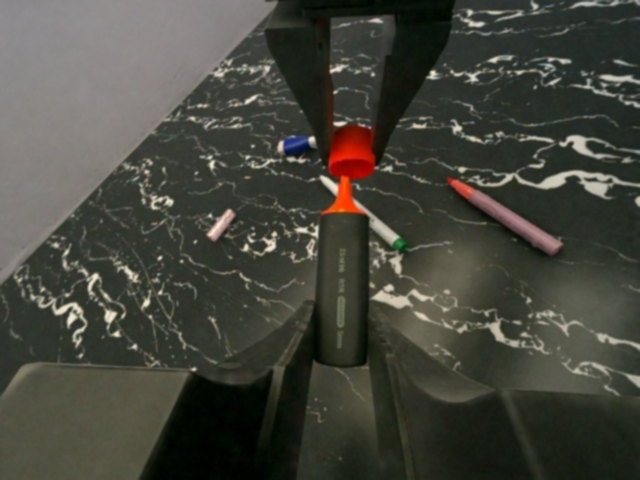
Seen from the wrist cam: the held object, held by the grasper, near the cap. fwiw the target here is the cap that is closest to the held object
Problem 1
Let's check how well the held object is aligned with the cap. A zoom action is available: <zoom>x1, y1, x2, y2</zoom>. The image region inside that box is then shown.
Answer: <zoom>300, 130, 400, 230</zoom>
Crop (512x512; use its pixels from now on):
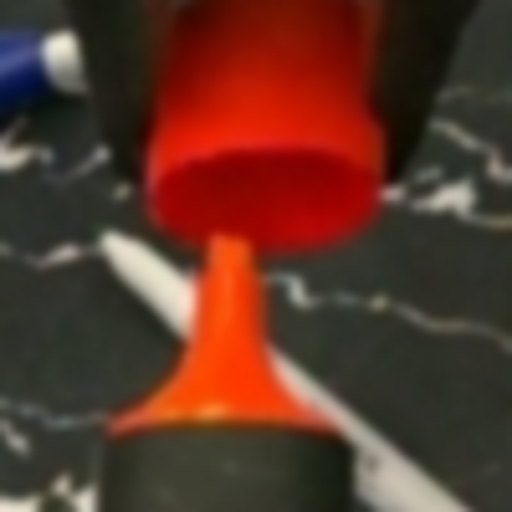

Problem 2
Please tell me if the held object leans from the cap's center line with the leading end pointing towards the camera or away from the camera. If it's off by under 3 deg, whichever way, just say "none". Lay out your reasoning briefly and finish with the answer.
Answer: If it were straight, the held object would be seen about 44° from end-on
It's seen about 56° from end-on
Its tail end leans 56 - 44 = 12° away from the camera, so its leading end points towards the camera
Answer: towards

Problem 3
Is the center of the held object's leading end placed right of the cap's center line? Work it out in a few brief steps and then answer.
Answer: Leading end at [231, 235], cap at [264, 201]
Gap along the axis ≈ 5.7 mm
Pushed straight in, it lands at [232, 200]
Its miss has a component of 31.8 px left
Scale that way ≈ 8.77 px/mm
Offset = 31.8 / 8.77 = 3.6 mm
Answer: no

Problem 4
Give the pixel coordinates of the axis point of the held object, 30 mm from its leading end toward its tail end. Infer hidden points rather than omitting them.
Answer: [224, 477]

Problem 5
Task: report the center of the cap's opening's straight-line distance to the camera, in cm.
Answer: 17.9 cm

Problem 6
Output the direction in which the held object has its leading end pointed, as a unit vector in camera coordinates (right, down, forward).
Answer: [0.05, -0.93, 0.37]

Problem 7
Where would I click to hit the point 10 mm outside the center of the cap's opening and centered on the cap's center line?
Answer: [262, 264]

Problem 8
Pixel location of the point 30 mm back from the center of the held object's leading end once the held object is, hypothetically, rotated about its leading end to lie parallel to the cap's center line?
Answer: [221, 445]
